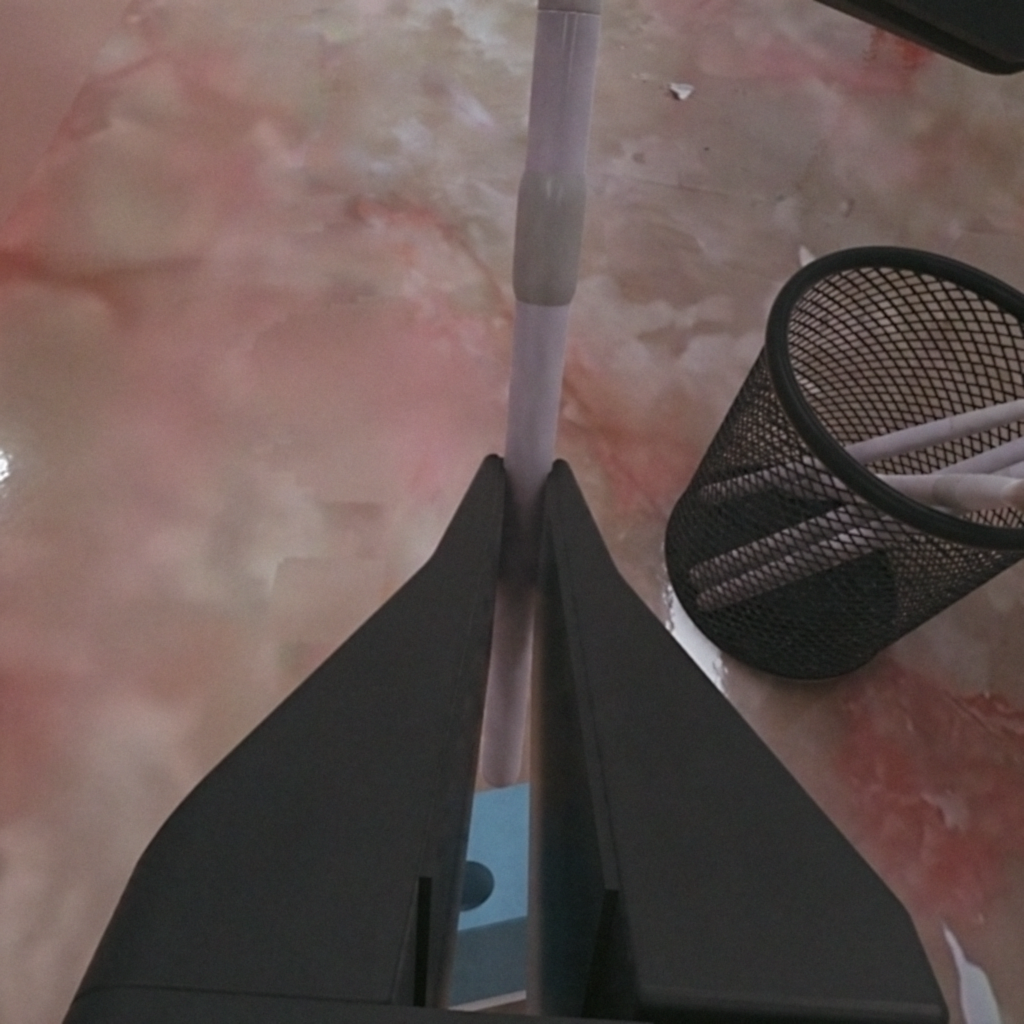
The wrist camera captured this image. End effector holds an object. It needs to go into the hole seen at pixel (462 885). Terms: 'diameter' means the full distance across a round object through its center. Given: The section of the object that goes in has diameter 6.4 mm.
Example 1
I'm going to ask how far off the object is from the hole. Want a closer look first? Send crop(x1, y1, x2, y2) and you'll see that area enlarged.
crop(230, 544, 710, 1024)
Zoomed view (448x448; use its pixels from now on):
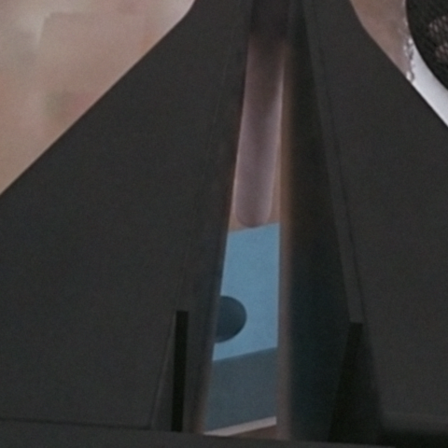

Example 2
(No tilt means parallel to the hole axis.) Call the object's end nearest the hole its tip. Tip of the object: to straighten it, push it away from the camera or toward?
Toward

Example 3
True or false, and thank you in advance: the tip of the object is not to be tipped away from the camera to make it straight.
True

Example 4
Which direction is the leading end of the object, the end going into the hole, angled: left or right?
left

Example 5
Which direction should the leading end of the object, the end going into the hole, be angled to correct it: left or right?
right

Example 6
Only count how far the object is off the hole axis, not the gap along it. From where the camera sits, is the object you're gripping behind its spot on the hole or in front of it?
In front
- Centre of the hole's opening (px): (217, 318)
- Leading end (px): (250, 223)
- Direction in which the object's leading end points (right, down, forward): [-0.08, 0.89, 0.44]
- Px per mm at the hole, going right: 5.2
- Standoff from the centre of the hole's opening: 27.7 mm
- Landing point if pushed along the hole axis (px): (265, 337)
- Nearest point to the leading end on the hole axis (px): (199, 207)
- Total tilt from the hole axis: 10°
